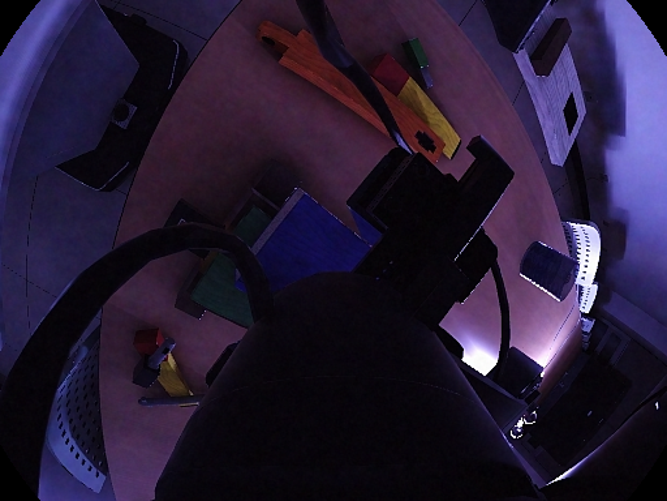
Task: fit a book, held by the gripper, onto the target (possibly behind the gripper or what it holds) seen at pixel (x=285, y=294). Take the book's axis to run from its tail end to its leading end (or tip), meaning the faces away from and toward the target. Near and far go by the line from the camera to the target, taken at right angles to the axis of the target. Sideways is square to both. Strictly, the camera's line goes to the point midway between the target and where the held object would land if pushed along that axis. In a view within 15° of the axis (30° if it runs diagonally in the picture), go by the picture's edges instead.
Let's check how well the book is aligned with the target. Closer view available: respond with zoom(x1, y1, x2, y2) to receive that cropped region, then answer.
zoom(70, 50, 460, 440)
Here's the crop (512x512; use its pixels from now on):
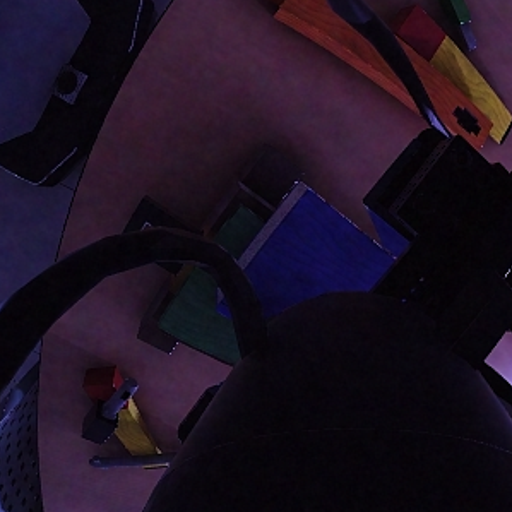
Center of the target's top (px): [282, 321]
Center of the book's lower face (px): [337, 292]
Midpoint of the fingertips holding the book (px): [351, 305]
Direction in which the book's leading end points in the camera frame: [-0.32, -0.41, 0.86]
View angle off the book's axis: 34 degrees
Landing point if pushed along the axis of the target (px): [329, 281]
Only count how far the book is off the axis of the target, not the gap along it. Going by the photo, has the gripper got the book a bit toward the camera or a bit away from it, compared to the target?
A bit toward the camera, 8.3 mm.
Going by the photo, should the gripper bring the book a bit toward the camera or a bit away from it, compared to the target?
A bit away from the camera, 8.3 mm.
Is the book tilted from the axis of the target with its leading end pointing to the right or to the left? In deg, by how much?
2 degrees right
